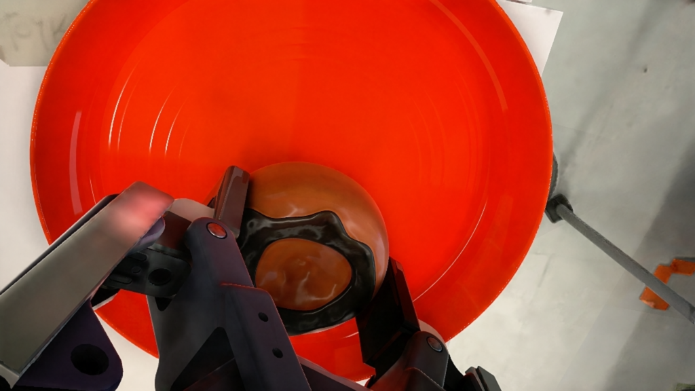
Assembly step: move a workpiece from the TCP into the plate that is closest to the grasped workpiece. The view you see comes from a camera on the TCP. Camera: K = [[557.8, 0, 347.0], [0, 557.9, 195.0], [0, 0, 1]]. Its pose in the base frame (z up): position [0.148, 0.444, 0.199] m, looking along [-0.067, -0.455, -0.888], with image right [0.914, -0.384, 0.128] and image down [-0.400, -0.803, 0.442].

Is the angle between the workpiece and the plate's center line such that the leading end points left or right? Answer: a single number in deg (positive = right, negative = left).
0
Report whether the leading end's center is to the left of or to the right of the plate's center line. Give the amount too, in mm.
Left, 4 mm
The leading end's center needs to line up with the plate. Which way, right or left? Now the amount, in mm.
Right, 4 mm
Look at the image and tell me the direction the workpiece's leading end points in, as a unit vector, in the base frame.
[-0.01, 0.00, -1.00]
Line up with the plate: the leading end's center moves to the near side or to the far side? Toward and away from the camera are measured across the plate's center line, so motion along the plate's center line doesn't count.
Near side
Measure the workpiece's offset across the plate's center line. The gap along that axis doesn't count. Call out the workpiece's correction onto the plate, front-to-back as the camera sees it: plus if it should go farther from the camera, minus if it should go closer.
-11 mm
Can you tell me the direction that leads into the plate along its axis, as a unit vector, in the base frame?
[0.00, 0.00, -1.00]
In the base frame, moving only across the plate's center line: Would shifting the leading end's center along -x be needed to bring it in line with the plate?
No
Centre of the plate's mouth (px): (304, 199)
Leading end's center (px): (298, 238)
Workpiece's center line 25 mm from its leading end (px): (302, 278)
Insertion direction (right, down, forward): [-0.13, -0.44, 0.89]
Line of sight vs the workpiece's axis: 31°
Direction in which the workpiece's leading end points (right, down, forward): [-0.13, -0.44, 0.89]
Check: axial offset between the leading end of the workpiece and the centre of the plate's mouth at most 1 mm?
No
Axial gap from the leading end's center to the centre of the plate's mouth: 7 mm
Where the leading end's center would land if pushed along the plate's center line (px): (297, 227)
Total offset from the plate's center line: 12 mm
